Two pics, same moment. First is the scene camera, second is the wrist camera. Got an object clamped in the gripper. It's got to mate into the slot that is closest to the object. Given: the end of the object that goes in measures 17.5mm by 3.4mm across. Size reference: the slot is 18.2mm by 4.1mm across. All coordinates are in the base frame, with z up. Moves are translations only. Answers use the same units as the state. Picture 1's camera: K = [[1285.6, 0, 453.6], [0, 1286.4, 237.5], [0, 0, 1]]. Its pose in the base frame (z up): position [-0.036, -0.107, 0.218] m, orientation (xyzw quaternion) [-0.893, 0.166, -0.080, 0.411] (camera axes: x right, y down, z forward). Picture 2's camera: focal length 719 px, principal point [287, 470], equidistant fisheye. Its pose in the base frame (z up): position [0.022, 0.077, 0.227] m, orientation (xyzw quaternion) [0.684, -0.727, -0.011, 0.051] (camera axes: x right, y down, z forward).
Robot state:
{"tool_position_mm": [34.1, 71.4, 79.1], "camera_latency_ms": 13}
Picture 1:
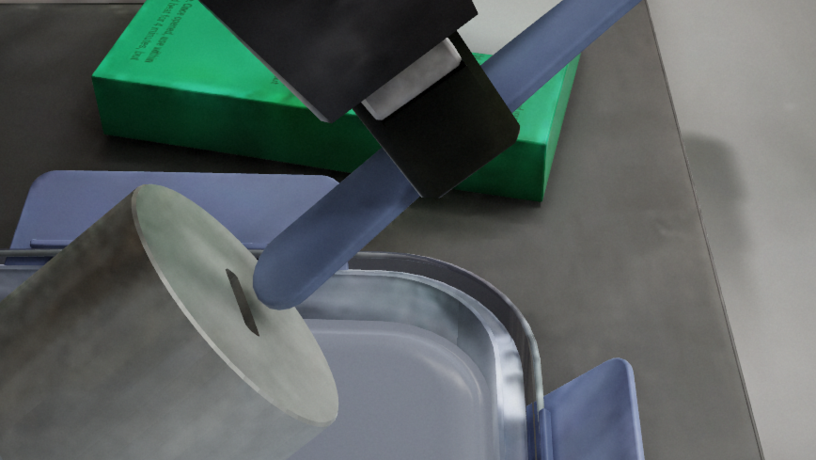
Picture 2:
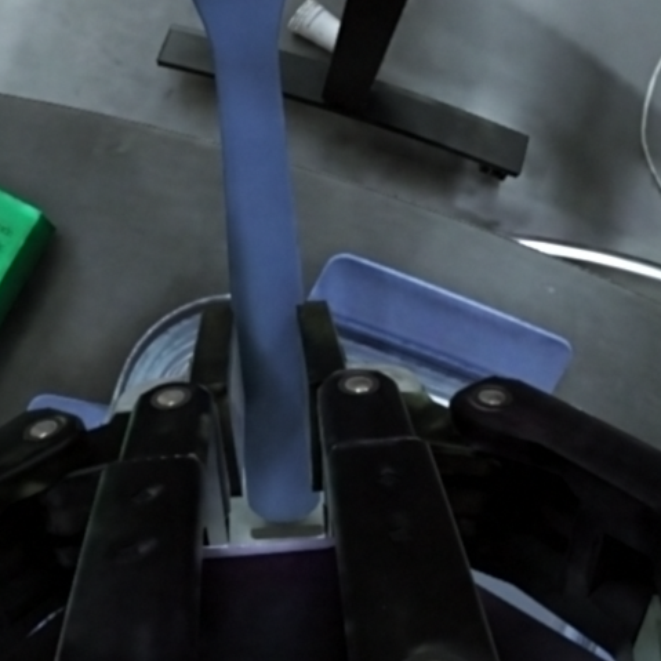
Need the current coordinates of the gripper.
[34.1, 71.4, 79.1]
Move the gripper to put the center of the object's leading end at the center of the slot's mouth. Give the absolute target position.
[31.0, 71.4, 78.9]
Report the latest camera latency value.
13 ms
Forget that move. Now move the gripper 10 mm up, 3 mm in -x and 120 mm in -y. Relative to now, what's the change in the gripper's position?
[-3.0, -120.0, 10.0]
